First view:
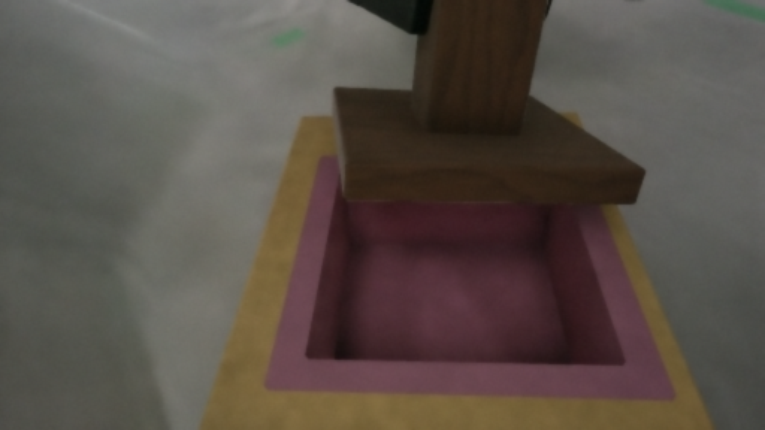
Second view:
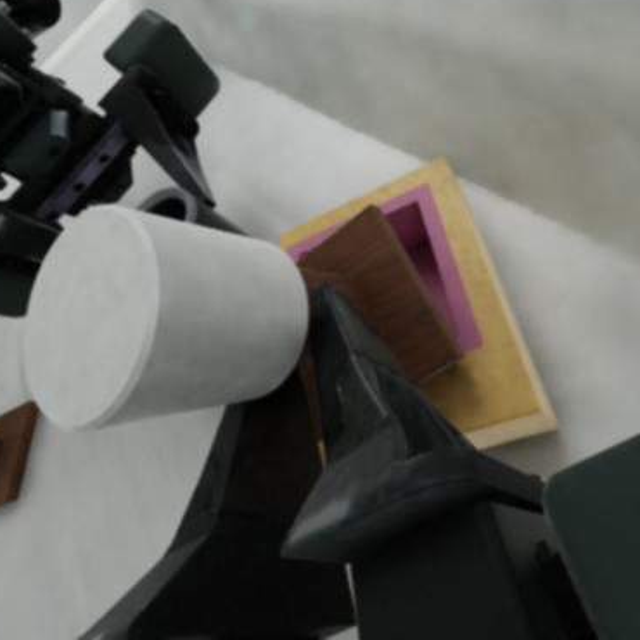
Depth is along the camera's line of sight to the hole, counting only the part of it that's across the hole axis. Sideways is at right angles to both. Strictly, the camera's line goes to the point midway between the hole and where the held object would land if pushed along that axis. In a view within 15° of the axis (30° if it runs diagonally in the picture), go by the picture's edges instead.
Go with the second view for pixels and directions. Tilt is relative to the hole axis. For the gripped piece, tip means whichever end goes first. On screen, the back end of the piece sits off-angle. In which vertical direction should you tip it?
Up
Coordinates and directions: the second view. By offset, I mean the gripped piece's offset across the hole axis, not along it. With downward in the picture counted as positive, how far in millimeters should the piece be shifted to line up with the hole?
-13 mm
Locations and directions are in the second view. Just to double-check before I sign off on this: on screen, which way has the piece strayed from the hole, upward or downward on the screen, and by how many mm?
Downward, 13 mm
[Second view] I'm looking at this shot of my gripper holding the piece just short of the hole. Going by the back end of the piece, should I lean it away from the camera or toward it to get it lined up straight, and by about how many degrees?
Away from the camera, 9°
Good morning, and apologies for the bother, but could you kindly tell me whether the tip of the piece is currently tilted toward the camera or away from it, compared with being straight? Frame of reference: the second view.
Away
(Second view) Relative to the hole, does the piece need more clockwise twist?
Yes.
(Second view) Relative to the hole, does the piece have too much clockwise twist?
No.
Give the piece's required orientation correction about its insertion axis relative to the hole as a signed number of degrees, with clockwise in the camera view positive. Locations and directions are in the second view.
10°
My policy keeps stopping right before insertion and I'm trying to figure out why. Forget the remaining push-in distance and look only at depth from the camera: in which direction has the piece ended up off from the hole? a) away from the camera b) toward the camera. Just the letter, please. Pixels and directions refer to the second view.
b
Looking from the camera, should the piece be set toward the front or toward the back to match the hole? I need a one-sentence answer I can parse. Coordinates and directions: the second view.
It should be set toward the back.
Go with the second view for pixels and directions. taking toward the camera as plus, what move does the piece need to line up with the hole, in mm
-14 mm
